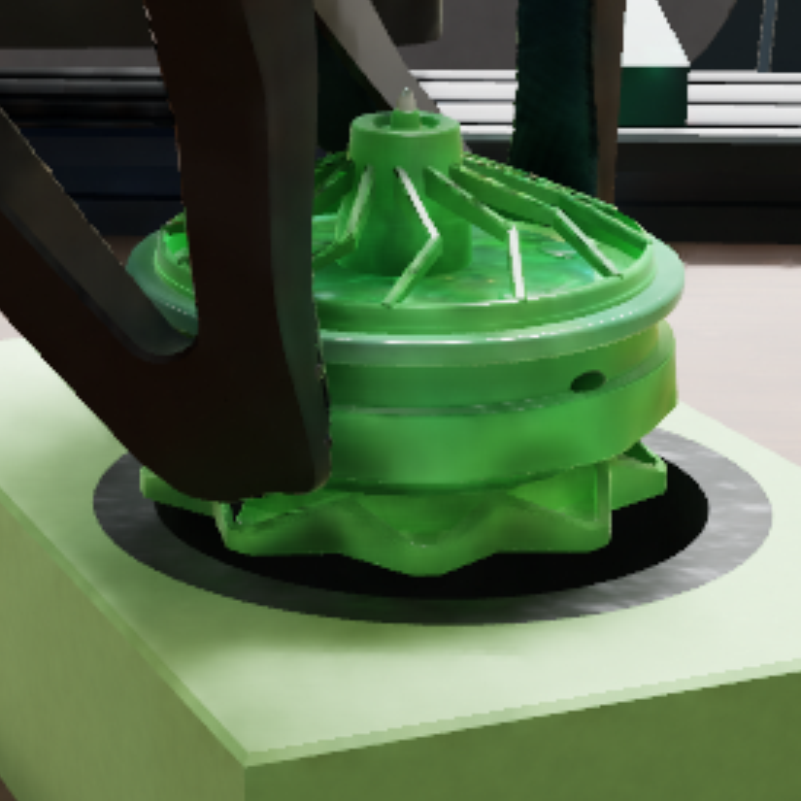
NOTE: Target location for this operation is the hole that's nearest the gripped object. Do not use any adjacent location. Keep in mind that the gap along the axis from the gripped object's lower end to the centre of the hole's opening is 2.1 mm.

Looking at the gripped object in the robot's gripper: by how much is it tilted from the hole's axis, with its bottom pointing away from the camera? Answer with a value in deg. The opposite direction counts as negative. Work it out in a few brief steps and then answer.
If it were straight, the gripped object would be seen about 71° from end-on
It's seen about 69° from end-on
Its back end leans 71 - 69 = 2° closer to the camera, so its bottom points farther from the camera
So: 2
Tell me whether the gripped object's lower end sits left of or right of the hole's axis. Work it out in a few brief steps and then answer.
Bottom at [399, 477], hole at [428, 495]
Gap along the axis ≈ 2.1 mm
Pushed straight in, it lands at [399, 498]
Its miss has a component of 29.2 px left
Scale that way ≈ 10.59 px/mm
Offset = 29.2 / 10.59 = 2.8 mm
So: Left
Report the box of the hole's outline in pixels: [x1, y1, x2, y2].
[155, 410, 709, 598]
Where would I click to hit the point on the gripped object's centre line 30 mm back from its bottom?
[404, 169]
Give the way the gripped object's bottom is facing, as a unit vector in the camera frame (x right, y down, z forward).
[0.01, 0.96, 0.30]
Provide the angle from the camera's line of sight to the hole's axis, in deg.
70 deg
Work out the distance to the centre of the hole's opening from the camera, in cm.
25.9 cm
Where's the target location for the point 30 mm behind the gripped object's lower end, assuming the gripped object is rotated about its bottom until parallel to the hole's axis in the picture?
[403, 167]
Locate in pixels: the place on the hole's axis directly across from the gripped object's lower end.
[429, 474]
